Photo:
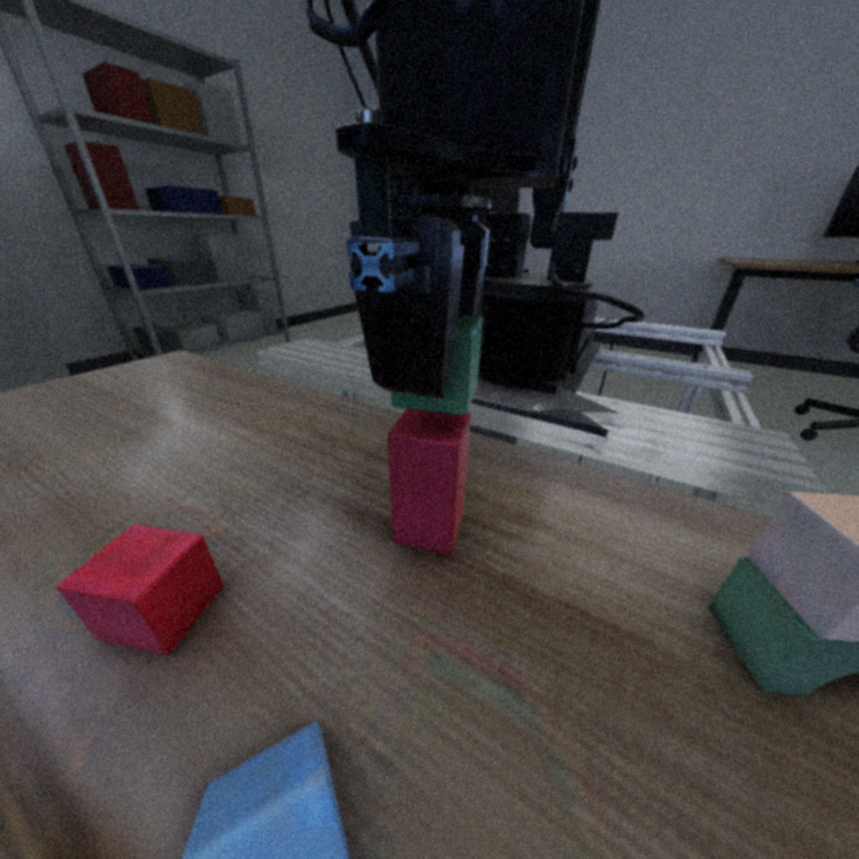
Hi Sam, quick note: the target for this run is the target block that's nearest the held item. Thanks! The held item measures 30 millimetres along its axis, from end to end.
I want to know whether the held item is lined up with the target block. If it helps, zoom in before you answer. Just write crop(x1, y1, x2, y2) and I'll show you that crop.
crop(320, 320, 510, 510)
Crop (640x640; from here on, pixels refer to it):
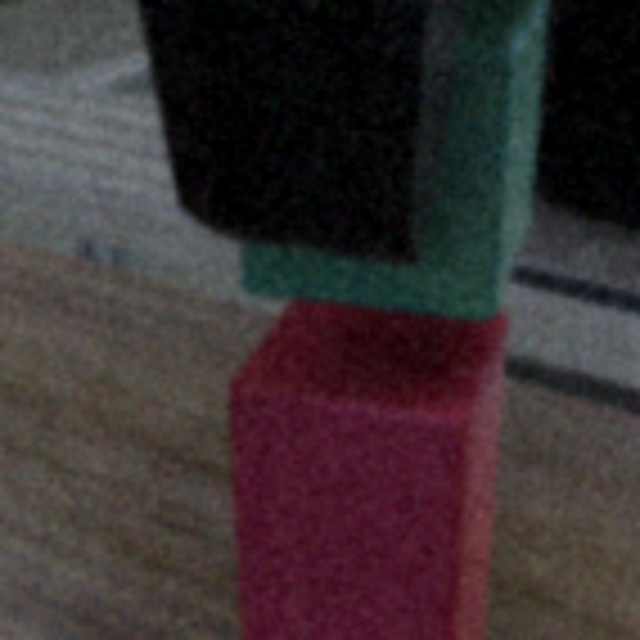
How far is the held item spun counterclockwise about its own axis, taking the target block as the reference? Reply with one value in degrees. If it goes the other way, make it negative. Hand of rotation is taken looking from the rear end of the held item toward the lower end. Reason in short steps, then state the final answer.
Across its lower end, its midline runs from (279, 245) to (515, 271)
Matched to the target block, that would run from (280, 244) to (515, 271)
So it's rolled about 1° counterclockwise
Answer: +1
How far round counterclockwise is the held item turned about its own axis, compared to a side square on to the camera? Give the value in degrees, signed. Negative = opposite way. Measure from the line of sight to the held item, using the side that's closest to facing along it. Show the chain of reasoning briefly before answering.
Across its lower end, its midline runs from (279, 245) to (515, 271)
Square to the camera, that would run from (274, 256) to (516, 259)
So it's rolled about 13° clockwise
Answer: -13
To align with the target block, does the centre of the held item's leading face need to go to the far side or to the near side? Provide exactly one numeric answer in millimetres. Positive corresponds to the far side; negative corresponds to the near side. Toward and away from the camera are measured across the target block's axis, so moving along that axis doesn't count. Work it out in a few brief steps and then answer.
Lower end at (394, 258), target block at (376, 343)
Gap along the axis ≈ 10.9 mm
Pushed straight on, it lands at (393, 337)
Its miss has a component of 5.7 px to the far side
Scale that way ≈ 3.73 px/mm
Offset = 5.7 / 3.73 = 1.5 mm
Answer: -1.5
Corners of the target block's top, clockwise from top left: (300, 281), (511, 308), (470, 419), (223, 382)
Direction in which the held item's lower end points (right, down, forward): [-0.01, 0.87, 0.50]
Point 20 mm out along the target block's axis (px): (378, 191)
